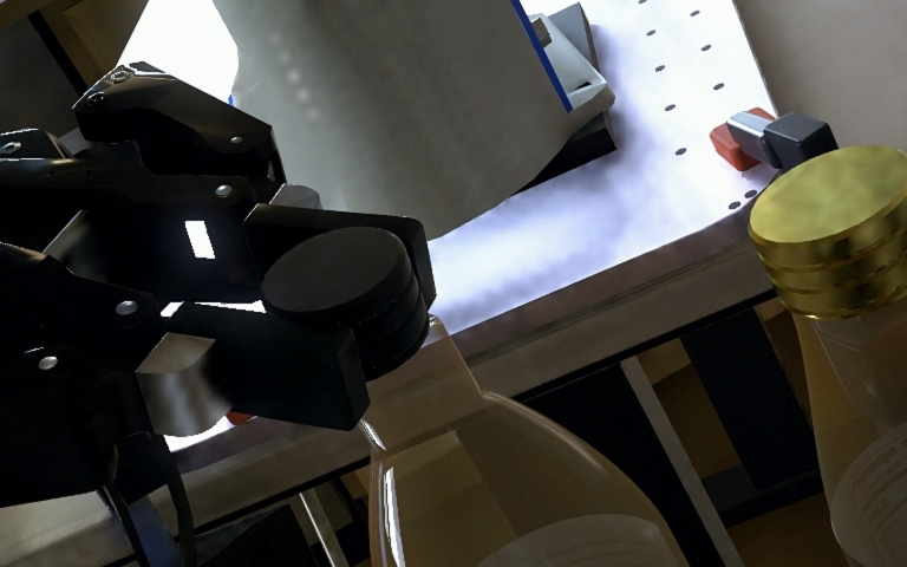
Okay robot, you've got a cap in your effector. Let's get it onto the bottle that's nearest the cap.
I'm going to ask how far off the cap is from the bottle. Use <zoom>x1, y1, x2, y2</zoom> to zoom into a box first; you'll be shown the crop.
<zoom>190, 190, 480, 480</zoom>
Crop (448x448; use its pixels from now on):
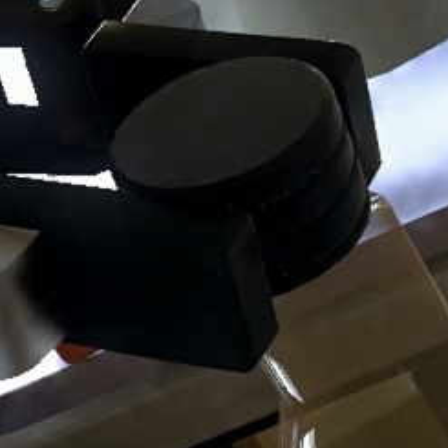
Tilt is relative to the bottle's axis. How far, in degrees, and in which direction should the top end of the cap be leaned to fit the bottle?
8° to the left
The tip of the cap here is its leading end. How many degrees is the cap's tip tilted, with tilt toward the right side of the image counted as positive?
-8°
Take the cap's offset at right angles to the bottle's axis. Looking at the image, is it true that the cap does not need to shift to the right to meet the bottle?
No
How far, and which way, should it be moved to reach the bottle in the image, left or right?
4 mm right
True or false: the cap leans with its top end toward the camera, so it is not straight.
True
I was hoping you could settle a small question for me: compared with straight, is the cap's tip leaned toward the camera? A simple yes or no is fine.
No
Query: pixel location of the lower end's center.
[261, 233]
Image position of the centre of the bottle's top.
[304, 251]
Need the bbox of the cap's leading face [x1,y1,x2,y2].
[152, 163, 372, 307]
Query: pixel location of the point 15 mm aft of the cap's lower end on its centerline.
[225, 140]
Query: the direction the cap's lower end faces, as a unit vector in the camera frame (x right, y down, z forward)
[0.27, 0.80, 0.54]
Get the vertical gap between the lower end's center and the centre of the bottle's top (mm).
5 mm
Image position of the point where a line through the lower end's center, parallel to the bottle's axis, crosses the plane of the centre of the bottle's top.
[278, 261]
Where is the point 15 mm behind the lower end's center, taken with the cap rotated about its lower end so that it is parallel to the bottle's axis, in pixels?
[206, 141]
